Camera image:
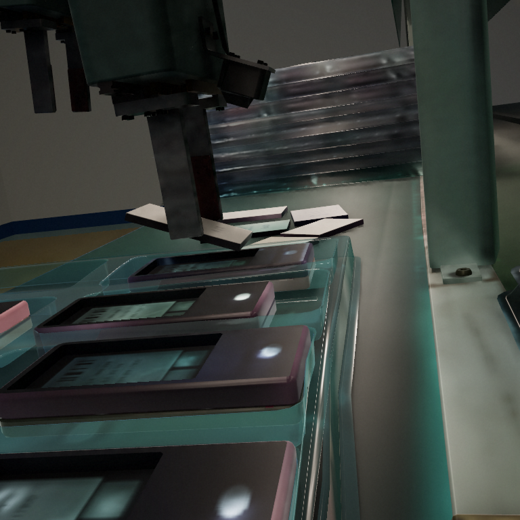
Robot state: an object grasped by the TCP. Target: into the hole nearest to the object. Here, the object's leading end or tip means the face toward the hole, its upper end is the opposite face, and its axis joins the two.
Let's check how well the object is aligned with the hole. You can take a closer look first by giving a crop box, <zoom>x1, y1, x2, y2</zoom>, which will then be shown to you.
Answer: <zoom>50, 140, 290, 380</zoom>
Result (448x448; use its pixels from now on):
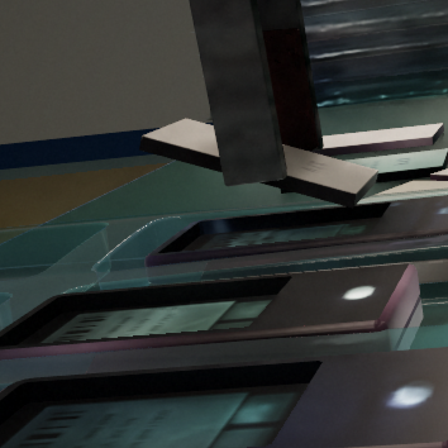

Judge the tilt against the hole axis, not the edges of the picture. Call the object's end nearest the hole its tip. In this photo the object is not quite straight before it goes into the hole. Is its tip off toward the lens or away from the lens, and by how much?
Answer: Away from the lens, 4.8°

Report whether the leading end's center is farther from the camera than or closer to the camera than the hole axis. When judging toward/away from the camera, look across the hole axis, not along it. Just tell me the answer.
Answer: Closer

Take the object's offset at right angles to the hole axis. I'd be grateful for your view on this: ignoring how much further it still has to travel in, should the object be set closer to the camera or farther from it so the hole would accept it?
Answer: farther

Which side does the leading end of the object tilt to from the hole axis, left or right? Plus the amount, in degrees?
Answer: Left, 20.7°

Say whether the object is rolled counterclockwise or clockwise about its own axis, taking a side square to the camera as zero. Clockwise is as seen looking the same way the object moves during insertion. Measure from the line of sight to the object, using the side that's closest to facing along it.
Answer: Clockwise
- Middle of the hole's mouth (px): [278, 227]
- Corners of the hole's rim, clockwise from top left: [155, 254], [198, 221], [393, 202], [370, 233]
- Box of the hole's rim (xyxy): [155, 202, 393, 254]
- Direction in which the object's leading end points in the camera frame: [-0.23, 0.94, 0.24]
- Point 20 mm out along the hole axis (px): [269, 167]
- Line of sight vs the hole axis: 78.2°
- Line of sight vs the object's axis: 77.2°
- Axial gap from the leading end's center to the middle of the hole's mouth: 22 mm
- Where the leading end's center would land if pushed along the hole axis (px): [273, 234]
